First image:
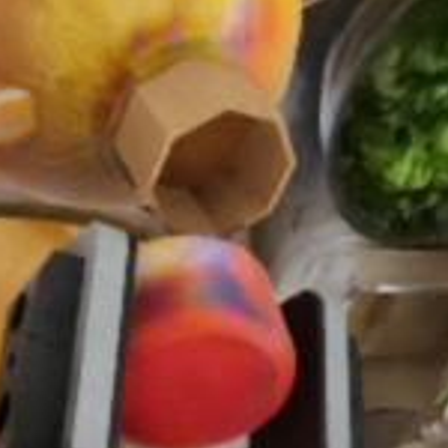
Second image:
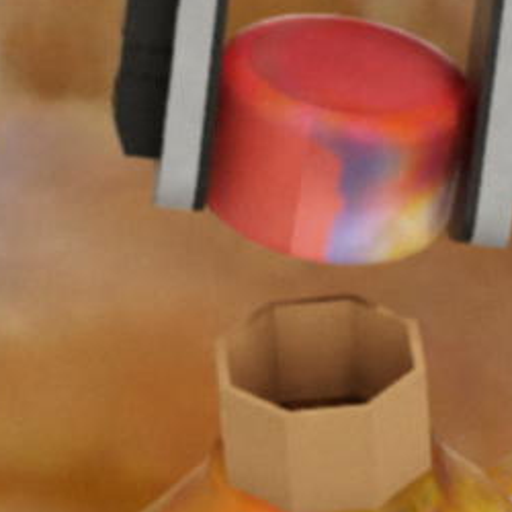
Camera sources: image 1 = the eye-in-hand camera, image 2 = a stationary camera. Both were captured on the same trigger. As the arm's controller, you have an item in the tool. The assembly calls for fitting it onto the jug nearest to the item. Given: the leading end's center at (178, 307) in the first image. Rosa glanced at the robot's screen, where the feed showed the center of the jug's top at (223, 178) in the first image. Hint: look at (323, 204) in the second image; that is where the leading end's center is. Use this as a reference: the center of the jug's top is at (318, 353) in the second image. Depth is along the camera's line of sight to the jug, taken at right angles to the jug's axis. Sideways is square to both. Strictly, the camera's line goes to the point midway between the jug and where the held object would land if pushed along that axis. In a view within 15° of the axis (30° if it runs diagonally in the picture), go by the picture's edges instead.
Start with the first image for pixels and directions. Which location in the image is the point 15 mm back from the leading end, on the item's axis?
(191, 364)

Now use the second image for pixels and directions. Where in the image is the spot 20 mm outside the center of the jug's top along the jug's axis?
(311, 232)

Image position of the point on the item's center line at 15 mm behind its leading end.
(338, 110)

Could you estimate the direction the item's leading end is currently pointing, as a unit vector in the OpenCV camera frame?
[-0.12, 0.88, 0.46]

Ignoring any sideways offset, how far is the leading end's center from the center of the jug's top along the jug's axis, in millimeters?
8.8 mm

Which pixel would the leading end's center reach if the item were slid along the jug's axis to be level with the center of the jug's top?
(326, 256)

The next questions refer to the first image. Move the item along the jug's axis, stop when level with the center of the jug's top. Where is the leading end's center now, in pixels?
(161, 278)

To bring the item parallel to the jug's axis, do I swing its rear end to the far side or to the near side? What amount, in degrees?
6° to the far side

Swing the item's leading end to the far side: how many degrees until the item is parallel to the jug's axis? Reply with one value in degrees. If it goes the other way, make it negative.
-6

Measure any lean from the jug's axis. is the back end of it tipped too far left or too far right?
left

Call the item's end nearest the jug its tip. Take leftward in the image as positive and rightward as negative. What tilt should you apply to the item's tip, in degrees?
10°

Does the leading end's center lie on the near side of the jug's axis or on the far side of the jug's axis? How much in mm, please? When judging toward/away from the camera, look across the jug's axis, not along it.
13.3 mm to the far side

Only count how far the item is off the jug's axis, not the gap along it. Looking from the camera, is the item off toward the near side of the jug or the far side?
Far side

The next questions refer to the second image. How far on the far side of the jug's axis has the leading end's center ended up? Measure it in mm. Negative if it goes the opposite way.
23.9

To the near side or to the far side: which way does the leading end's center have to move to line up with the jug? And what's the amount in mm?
23.9 mm to the near side

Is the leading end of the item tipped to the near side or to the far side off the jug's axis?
near side

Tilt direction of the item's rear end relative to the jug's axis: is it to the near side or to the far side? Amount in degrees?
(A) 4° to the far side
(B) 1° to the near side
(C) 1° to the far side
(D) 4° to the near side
A
